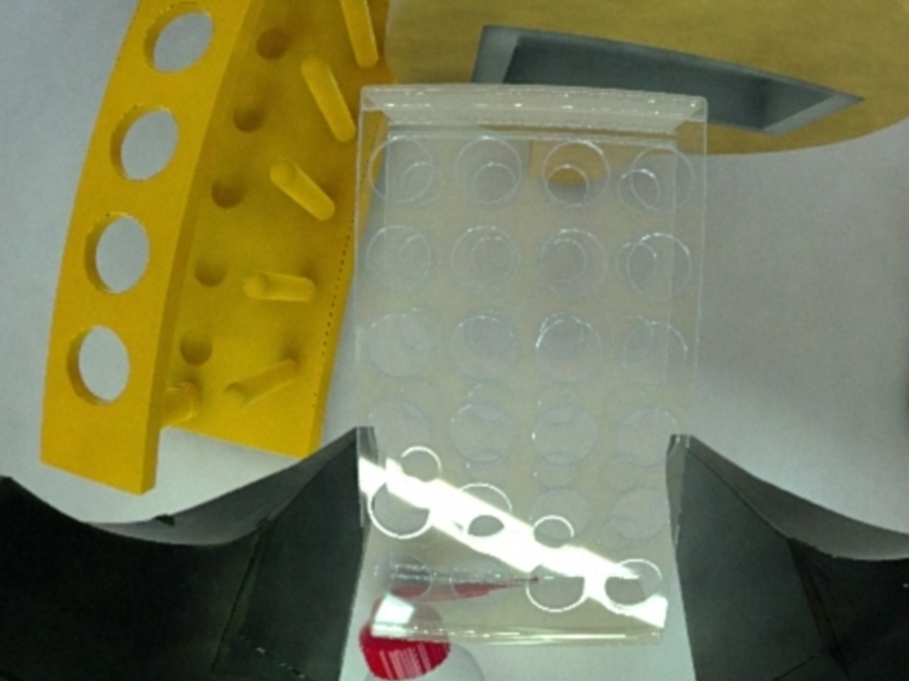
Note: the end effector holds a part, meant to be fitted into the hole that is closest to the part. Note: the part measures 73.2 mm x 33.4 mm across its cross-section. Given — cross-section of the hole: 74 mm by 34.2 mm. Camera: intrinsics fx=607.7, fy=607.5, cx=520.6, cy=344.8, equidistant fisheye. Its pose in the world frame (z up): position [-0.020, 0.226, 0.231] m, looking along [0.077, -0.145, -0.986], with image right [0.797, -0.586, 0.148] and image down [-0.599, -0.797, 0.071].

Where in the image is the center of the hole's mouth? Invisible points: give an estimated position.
(664, 87)
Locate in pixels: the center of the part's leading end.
(533, 103)
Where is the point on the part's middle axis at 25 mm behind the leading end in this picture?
(530, 208)
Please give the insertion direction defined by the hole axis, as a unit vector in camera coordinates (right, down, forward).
[0.05, -1.00, -0.06]
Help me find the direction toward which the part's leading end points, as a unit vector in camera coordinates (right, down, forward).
[0.03, -0.99, -0.16]
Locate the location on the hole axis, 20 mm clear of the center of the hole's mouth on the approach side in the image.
(664, 167)
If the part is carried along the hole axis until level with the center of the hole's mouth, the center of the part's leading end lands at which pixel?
(534, 80)
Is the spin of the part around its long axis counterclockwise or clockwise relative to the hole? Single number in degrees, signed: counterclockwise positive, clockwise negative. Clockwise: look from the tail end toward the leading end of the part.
+9.0
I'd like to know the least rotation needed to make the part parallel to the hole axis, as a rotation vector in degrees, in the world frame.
[-4, 3, -2]
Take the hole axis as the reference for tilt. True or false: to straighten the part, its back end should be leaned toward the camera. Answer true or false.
true
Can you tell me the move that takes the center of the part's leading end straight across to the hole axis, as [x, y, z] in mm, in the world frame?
[23.1, -18.8, 6.8]
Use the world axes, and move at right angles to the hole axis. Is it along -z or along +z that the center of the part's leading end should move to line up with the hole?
+z
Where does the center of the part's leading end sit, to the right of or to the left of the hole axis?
Left
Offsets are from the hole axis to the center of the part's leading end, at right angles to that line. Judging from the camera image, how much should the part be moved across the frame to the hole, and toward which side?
31 mm toward the right
